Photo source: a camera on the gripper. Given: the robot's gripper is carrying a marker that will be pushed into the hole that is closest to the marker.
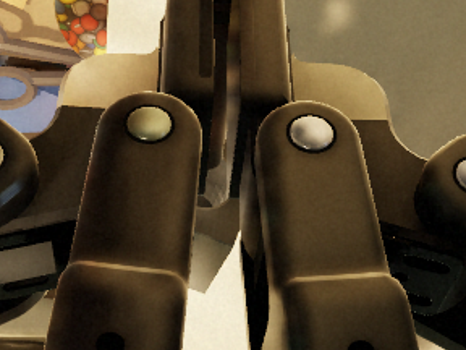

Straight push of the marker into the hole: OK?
Not yet. Tilt the marker's tail end 10° right and 11° toward the camera, pivoting on its leading end. Then push it straight in.
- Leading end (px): (203, 177)
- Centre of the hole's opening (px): (204, 179)
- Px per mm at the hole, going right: 5.1
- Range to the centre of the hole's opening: 17.3 cm
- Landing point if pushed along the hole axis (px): (202, 180)
